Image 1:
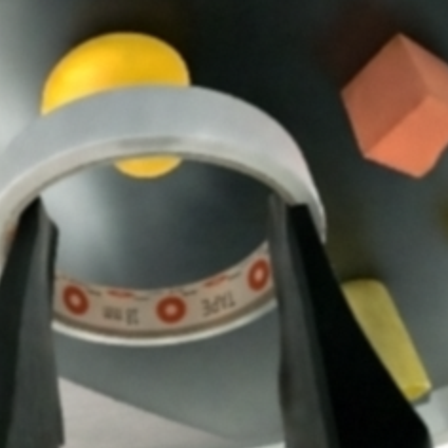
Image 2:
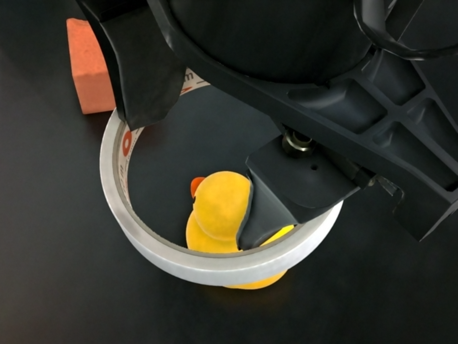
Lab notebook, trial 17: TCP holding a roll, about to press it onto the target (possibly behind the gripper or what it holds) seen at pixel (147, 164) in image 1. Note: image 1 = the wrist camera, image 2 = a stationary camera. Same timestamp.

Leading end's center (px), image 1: (151, 213)
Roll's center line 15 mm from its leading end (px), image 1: (155, 257)
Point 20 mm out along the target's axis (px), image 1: (152, 221)
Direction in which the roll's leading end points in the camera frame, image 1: [-0.13, -0.69, 0.71]
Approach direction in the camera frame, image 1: [-0.13, -0.77, 0.63]
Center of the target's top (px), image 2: (226, 191)
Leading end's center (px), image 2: (227, 170)
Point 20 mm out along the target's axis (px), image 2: (227, 166)
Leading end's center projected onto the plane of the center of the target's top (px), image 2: (226, 192)
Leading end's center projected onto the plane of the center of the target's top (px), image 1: (146, 164)
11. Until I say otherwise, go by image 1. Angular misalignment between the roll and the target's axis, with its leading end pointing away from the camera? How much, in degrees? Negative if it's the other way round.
7
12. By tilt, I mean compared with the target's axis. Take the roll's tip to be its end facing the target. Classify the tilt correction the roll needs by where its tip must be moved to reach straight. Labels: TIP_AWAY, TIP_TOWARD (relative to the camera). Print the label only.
TIP_TOWARD
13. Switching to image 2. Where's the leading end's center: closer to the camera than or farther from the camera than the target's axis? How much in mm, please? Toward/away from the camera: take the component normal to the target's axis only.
0 mm
